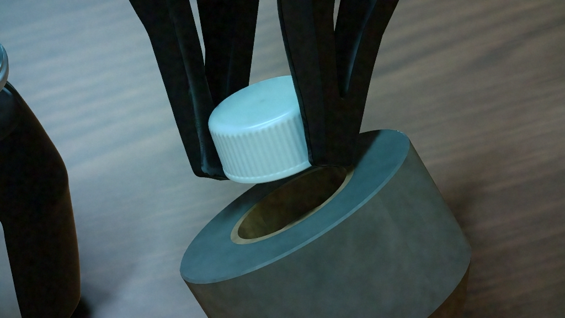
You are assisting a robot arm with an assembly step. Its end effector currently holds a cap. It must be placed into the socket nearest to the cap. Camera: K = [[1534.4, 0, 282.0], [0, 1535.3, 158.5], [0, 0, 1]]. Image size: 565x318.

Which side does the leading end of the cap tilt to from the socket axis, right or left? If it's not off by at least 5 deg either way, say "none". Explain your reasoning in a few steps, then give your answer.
Leading end at (281, 153)
10 mm back along its center line: (269, 118)
If it were straight, that would be at (261, 120)
The difference has a component of 7.2 px right
At about 4.0 px/mm, that's 7.2 / 4.0 = 1.8 mm
Its rear end leans asin(1.8 / 10) = 10° that way, so its leading end points left
Answer: Left
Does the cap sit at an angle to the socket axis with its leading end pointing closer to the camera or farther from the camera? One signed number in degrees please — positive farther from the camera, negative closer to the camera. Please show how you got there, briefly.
If it were straight, the cap would be seen about 75° from end-on
It's seen about 67° from end-on
Its rear end leans 75 - 67 = 8° closer to the camera, so its leading end points farther from the camera
Answer: 8
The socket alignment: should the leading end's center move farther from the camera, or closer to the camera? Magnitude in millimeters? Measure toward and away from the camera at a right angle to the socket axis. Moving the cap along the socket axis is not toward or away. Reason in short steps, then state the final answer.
Leading end at (281, 153), socket at (291, 202)
Gap along the axis ≈ 10.8 mm
Pushed straight in, it lands at (303, 188)
Its miss has a component of 5.8 px farther from the camera
Scale that way ≈ 1.13 px/mm
Offset = 5.8 / 1.13 = 5.1 mm
Answer: 5.1 mm closer
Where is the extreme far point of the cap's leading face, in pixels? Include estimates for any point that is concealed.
(270, 132)
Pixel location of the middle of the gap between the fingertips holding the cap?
(269, 158)
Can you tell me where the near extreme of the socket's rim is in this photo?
(301, 218)
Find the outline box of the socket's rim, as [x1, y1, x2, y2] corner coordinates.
[238, 166, 346, 239]
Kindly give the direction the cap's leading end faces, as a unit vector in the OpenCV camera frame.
[0.31, 0.86, 0.40]
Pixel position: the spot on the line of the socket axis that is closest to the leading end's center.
(270, 166)
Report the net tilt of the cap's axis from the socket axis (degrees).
14
